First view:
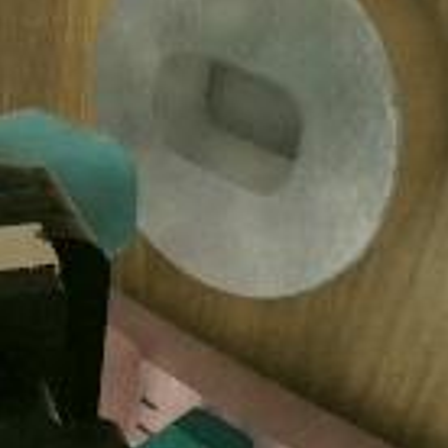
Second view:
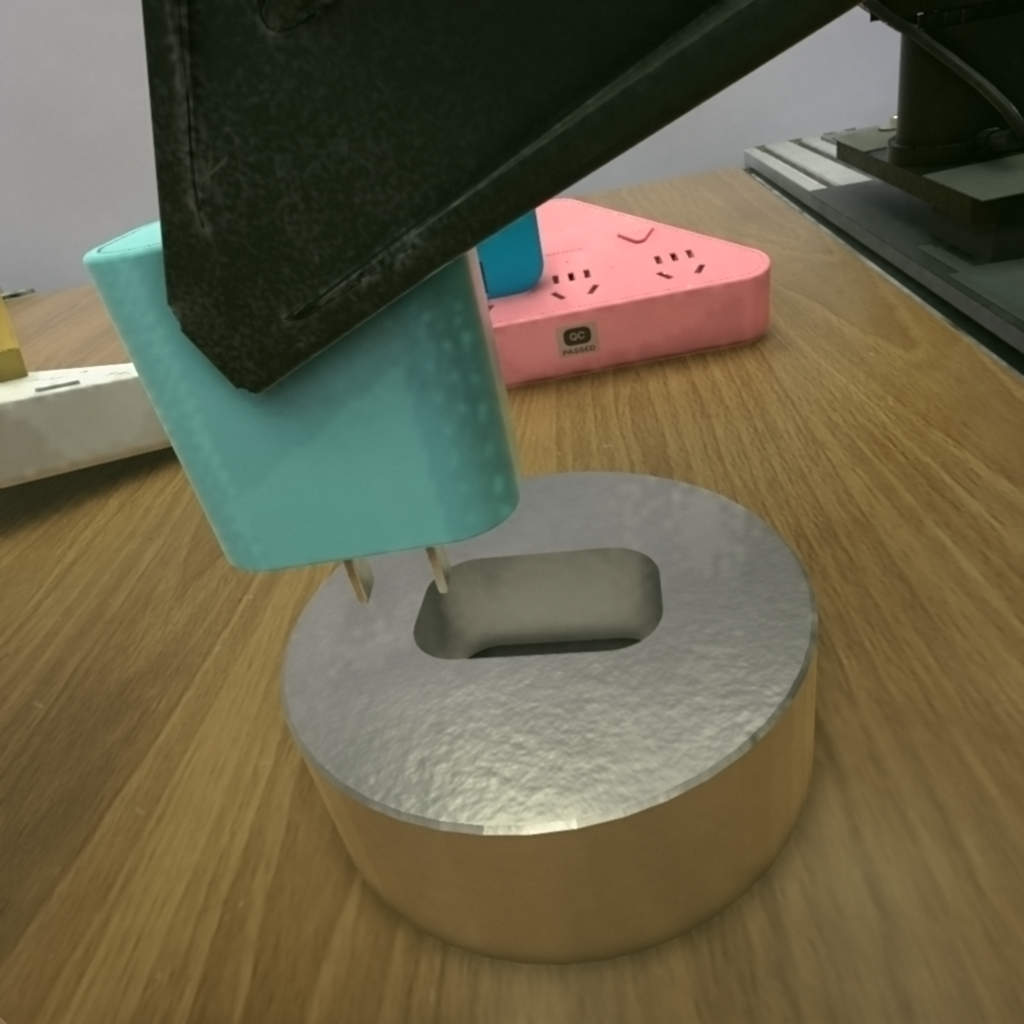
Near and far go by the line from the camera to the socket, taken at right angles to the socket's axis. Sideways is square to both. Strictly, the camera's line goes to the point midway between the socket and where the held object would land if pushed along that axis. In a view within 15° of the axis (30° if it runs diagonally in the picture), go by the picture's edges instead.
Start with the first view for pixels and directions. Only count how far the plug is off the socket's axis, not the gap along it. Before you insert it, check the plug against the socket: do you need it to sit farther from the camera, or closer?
Closer
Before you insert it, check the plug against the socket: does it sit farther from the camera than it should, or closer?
Farther
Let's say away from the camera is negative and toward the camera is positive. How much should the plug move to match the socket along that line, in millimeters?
+21.9 mm
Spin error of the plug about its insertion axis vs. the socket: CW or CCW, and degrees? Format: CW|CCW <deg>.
CCW 6
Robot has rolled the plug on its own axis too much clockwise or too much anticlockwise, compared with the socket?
anticlockwise
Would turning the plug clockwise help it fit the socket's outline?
Yes.
